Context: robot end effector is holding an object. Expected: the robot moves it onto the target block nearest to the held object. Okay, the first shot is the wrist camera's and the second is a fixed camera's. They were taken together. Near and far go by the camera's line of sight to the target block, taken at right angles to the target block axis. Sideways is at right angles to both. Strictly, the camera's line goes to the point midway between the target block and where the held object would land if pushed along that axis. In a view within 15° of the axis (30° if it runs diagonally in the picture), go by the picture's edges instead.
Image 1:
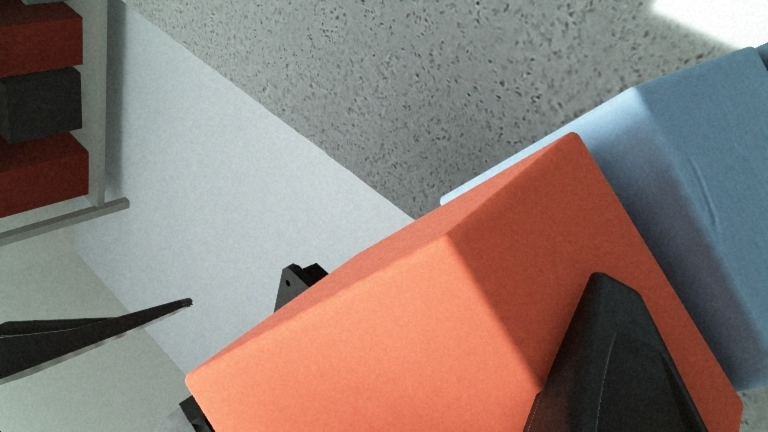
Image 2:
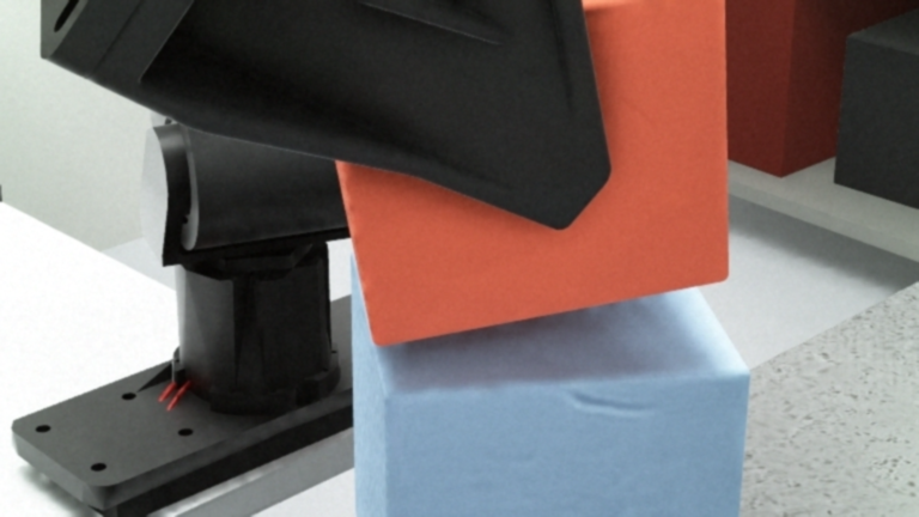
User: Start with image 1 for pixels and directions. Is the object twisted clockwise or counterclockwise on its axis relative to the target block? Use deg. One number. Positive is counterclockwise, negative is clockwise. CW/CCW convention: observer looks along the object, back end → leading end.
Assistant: 0
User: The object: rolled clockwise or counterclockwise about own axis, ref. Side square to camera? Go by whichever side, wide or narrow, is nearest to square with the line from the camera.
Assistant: Clockwise
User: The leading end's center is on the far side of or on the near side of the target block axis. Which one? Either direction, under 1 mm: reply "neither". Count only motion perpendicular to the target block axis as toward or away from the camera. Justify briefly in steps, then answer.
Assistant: Image 1: leading end at [531, 322], target block at [585, 278]
Image 2: leading end at [519, 212], target block at [537, 303]
Let g be the gap along the axis, d the offset away from image 1's camera, and s the offset downward in image 1
s ≈ 1.5 mm
In image 1 it looks 13.1 mm out along the axis: 0.61 g + 0.79 d - 0.01 s = 13.1
In image 2 it looks 14.8 mm out along the axis: 0.9 g + 0.4 d - 0.16 s = 14.8
Solving: g = 14.2 mm, d = 5.6 mm
Answer: Far side
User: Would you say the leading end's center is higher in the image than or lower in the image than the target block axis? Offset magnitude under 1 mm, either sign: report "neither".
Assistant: Lower
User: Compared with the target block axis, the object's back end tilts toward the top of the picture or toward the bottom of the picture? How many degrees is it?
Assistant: 10° down
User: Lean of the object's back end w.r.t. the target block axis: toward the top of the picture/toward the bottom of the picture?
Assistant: Down
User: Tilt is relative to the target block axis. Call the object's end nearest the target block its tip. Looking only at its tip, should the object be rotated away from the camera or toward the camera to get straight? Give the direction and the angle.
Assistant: Toward the camera, 12°
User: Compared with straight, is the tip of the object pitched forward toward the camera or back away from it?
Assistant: The tip is pitched back away from the camera.
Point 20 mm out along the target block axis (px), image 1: [527, 315]
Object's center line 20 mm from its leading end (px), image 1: [492, 373]
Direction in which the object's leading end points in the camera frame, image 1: [0.48, -0.32, 0.82]
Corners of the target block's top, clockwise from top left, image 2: [348, 244], [664, 227], [754, 370], [384, 395]
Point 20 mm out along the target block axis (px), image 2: [540, 190]
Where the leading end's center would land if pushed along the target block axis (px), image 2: [517, 291]
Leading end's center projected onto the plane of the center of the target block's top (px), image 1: [571, 296]
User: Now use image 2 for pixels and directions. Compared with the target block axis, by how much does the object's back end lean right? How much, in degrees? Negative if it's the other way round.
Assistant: -5
